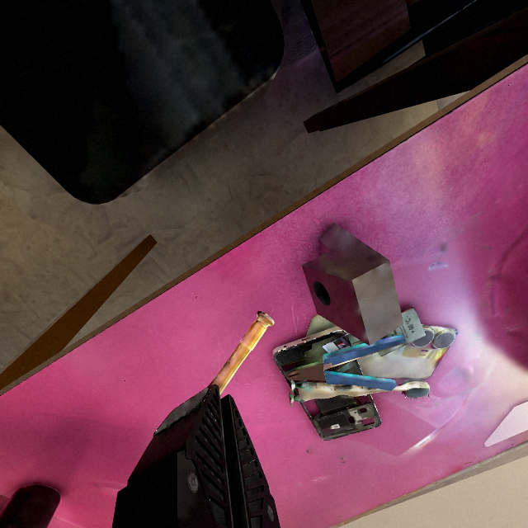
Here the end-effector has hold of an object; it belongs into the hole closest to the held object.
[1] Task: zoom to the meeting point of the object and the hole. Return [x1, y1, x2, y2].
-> [200, 220, 380, 400]
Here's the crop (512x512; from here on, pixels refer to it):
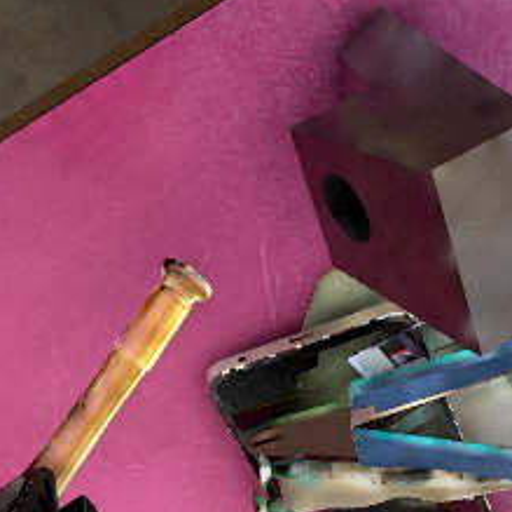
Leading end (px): (189, 273)
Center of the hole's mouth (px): (345, 208)
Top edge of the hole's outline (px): (326, 173)
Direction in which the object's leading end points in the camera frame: [0.56, -0.70, 0.43]
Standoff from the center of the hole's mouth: 3.64 cm
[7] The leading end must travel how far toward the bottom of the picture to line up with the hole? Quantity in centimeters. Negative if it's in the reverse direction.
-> +0.31
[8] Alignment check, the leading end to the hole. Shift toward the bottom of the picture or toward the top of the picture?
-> Down
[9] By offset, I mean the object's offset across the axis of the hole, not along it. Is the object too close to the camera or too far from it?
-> Too far
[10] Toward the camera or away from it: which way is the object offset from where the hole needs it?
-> Away
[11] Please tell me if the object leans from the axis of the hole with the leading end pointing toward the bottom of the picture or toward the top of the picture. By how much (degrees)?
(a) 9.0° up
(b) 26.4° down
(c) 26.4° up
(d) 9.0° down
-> c
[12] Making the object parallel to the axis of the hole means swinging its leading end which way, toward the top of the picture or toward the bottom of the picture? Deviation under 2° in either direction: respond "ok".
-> Down
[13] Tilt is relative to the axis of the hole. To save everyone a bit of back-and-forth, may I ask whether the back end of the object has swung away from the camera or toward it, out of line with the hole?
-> Toward
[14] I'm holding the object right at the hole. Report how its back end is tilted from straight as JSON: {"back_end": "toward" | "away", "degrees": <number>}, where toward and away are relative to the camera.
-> {"back_end": "toward", "degrees": 7.7}
